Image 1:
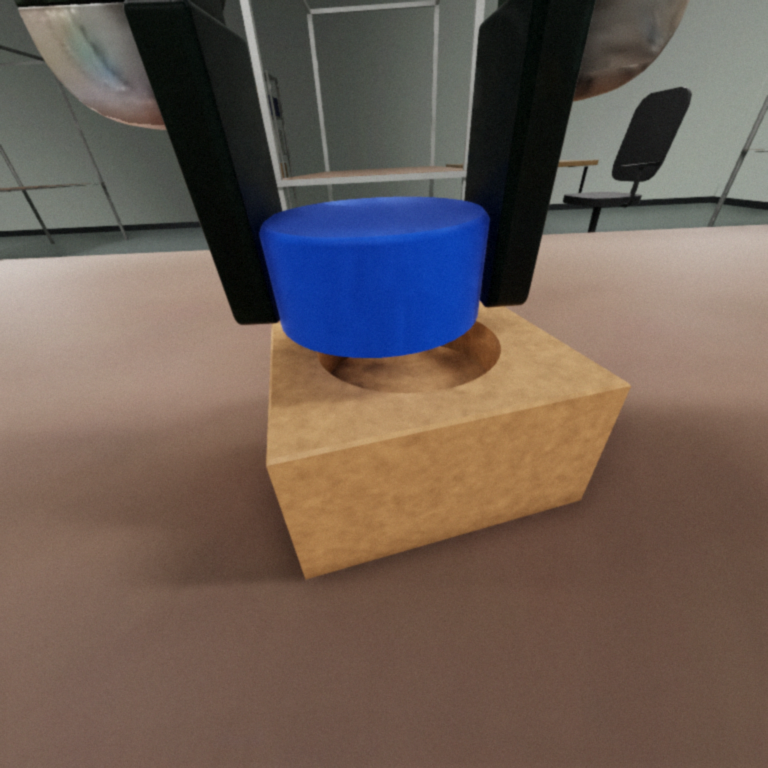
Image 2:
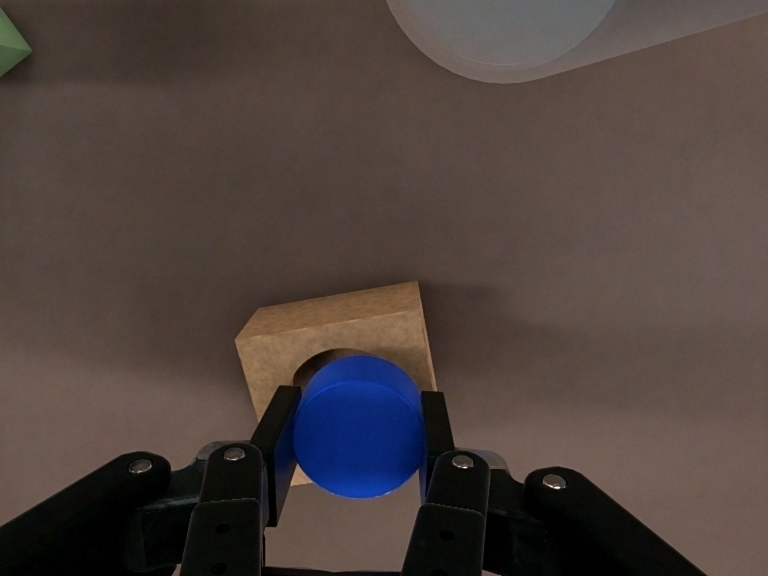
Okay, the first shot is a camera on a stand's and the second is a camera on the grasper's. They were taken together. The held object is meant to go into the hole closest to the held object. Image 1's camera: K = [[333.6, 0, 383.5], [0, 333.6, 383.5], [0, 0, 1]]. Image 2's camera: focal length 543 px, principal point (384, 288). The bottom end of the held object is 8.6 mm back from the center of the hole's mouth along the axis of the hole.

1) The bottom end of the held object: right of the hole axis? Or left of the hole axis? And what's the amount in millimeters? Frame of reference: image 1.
left, 5.6 mm
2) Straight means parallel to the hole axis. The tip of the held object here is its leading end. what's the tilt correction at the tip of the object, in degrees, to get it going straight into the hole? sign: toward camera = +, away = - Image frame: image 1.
+2°
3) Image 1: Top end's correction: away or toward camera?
away
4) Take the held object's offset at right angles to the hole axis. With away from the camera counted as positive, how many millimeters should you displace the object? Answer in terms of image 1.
2.0 mm
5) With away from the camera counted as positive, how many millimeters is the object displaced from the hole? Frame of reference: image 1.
-2.0 mm
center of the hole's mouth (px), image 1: (407, 341)
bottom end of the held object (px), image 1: (378, 307)
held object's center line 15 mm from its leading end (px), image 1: (374, 225)
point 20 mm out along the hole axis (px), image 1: (406, 242)
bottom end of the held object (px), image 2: (362, 412)
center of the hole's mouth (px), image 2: (346, 402)
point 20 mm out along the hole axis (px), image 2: (339, 437)
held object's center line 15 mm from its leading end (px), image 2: (358, 438)
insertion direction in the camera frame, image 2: [0.03, -0.30, 0.95]
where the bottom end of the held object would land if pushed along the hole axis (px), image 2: (363, 398)
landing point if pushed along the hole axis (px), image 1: (381, 346)
